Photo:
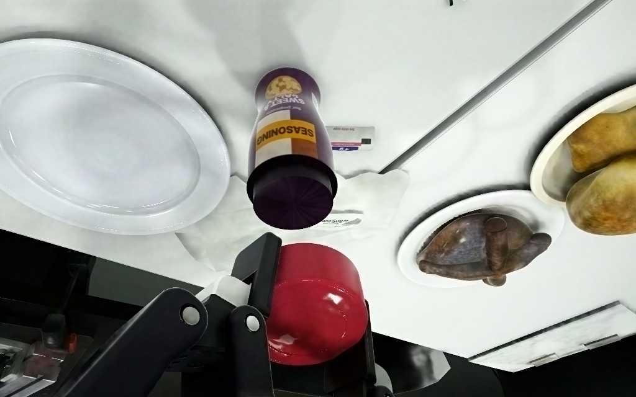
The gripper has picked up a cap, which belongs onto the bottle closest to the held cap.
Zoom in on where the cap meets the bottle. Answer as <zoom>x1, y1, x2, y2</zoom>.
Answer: <zoom>190, 130, 450, 390</zoom>
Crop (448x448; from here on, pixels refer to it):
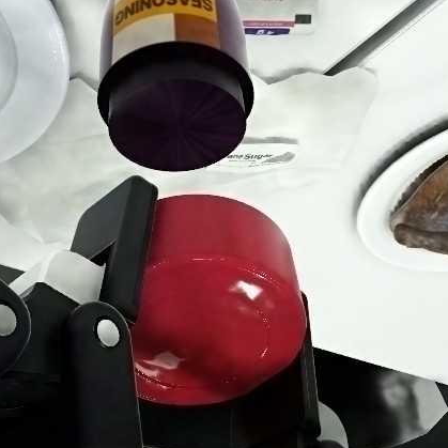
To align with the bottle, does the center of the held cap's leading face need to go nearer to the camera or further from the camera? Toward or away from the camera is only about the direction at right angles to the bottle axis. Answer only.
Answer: Further
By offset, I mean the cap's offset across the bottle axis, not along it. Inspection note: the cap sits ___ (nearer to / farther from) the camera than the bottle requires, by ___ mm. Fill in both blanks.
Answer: Nearer to, 2.4 mm
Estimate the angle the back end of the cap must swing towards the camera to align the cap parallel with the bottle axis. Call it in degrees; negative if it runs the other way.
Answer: -16
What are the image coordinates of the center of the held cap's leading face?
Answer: [193, 271]
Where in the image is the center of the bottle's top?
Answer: [178, 129]
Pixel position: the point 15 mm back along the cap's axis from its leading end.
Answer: [195, 320]
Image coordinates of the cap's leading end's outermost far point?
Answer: [196, 338]
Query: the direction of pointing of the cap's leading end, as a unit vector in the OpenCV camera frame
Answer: [-0.07, -0.52, 0.85]
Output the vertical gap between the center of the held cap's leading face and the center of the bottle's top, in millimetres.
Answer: 49.8
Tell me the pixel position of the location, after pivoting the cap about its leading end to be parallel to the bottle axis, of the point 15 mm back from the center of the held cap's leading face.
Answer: [196, 330]
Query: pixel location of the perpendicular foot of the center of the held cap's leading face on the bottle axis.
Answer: [185, 277]
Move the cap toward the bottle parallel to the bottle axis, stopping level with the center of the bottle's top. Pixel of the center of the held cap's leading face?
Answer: [183, 123]
